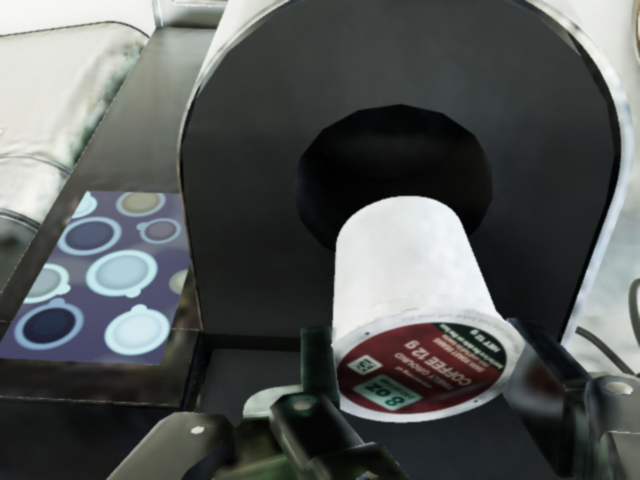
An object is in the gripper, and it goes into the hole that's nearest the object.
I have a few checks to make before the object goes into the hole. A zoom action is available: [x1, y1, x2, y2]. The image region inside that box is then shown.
[240, 90, 630, 480]
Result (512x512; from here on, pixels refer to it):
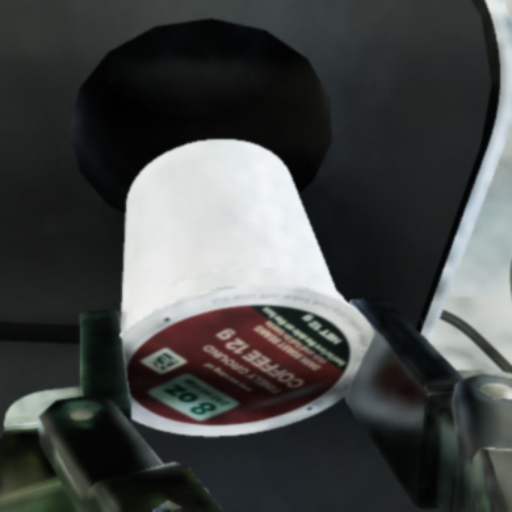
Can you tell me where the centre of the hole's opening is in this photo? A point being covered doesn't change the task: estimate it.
(199, 135)
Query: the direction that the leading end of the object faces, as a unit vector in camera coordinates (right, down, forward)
[-0.04, -0.73, 0.68]
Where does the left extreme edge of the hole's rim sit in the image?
(70, 144)
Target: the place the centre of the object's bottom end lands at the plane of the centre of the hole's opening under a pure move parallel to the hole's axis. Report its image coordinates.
(207, 180)
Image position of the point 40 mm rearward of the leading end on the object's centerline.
(233, 347)
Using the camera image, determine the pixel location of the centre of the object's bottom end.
(207, 193)
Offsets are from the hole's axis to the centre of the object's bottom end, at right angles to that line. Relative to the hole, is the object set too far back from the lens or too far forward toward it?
Too far back from the lens, 12.8 mm.
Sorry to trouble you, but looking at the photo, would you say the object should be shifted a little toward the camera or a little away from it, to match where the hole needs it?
toward
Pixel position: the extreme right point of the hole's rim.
(333, 125)
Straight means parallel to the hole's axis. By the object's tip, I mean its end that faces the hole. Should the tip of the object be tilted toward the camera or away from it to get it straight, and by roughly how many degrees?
Away from the camera, 7°
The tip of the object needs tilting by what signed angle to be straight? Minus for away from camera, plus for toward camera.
-7°
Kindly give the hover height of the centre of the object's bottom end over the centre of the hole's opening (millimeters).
4.3 mm
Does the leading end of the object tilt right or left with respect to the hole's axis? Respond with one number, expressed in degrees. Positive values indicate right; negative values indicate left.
-4
